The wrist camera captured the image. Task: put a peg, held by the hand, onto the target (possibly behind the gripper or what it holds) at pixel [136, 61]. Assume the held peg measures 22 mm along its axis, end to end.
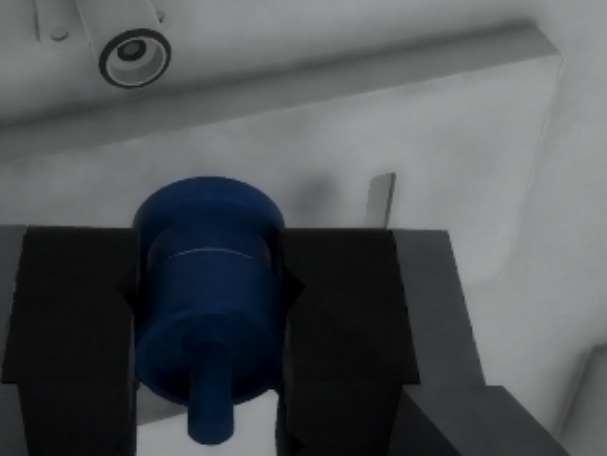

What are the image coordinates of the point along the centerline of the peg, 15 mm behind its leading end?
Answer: (209, 358)
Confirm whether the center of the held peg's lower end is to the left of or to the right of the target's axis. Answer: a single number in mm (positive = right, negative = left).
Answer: 0.4
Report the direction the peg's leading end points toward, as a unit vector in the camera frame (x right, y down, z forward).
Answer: [-0.02, -0.57, 0.82]
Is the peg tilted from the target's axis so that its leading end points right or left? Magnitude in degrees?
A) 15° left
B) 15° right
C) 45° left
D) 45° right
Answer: B
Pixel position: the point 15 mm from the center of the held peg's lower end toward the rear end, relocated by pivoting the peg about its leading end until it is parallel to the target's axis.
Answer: (260, 359)
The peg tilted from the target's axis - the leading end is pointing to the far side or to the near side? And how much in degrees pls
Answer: 9° to the far side
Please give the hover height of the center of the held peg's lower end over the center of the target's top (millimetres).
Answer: 26.3
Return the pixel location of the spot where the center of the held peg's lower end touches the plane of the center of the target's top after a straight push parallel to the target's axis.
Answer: (139, 61)
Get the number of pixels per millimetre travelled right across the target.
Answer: 8.9
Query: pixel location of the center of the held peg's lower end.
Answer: (208, 231)
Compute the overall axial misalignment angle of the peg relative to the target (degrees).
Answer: 17
